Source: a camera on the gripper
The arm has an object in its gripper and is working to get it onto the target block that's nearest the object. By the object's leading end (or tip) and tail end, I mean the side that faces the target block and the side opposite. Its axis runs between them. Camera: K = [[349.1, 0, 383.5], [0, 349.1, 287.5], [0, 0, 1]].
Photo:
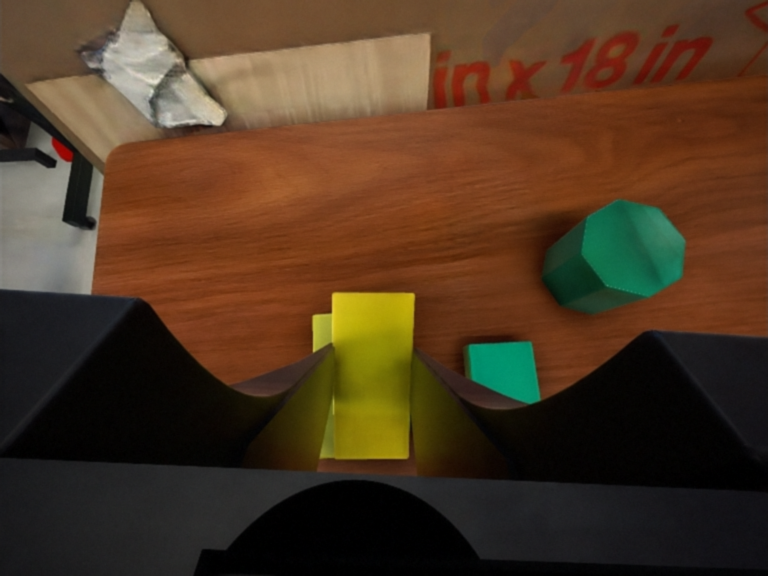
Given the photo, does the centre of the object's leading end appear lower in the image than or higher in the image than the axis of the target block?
higher
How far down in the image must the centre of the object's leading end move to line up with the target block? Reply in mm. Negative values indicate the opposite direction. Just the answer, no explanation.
1
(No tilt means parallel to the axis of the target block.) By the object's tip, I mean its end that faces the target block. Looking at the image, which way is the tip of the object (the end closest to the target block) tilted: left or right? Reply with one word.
left
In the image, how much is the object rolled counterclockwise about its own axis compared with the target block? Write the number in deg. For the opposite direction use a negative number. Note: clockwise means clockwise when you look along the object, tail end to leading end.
-3
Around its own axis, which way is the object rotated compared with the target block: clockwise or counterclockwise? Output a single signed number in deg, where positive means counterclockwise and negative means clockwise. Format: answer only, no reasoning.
-3
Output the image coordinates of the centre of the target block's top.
[346, 381]
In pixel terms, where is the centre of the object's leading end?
[372, 378]
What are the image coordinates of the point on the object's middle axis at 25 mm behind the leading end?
[373, 379]
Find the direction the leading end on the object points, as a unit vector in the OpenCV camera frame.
[-0.04, 0.25, 0.97]
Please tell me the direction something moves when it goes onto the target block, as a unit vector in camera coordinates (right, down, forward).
[0.04, 0.24, 0.97]
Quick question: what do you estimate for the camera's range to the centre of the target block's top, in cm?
15.7 cm
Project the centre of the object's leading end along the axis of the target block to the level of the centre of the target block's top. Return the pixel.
[374, 378]
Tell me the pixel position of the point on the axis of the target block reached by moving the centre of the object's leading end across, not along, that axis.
[343, 381]
